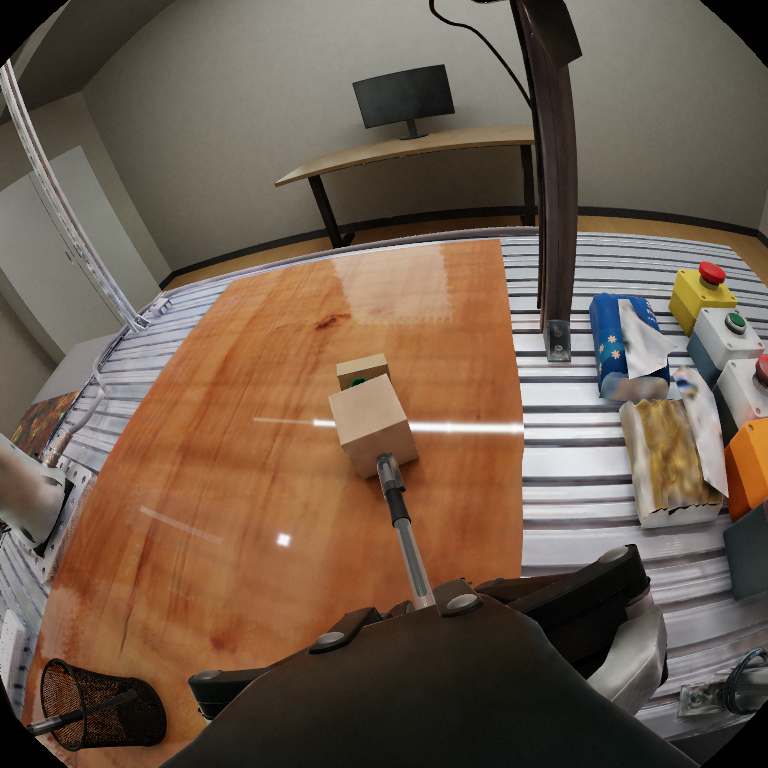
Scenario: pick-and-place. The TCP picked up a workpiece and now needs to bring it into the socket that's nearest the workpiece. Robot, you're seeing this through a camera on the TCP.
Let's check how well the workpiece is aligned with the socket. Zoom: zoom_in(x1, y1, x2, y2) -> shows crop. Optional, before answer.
zoom_in(300, 370, 470, 540)
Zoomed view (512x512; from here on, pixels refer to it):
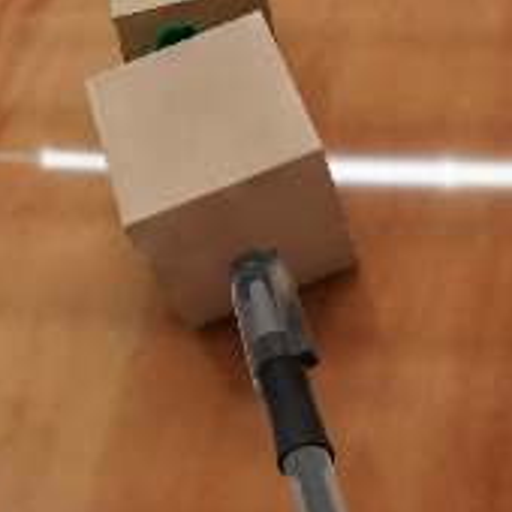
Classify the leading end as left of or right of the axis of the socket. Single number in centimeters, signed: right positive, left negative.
+0.76
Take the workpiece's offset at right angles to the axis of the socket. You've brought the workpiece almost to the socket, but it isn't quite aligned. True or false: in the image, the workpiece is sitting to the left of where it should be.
False
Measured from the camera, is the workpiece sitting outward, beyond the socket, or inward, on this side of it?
Outward
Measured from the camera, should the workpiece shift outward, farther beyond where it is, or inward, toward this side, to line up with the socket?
Inward
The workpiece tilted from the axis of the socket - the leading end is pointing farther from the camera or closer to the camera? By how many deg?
0 deg
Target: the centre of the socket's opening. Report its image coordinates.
[179, 45]
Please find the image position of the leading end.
[255, 264]
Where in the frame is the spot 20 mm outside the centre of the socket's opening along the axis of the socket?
[184, 70]
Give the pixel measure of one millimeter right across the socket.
2.9
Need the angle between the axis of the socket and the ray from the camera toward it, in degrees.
25 deg
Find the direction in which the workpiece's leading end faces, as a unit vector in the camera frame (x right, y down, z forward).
[-0.16, -0.41, 0.90]
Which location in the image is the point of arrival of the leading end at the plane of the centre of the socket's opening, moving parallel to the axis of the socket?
[204, 58]
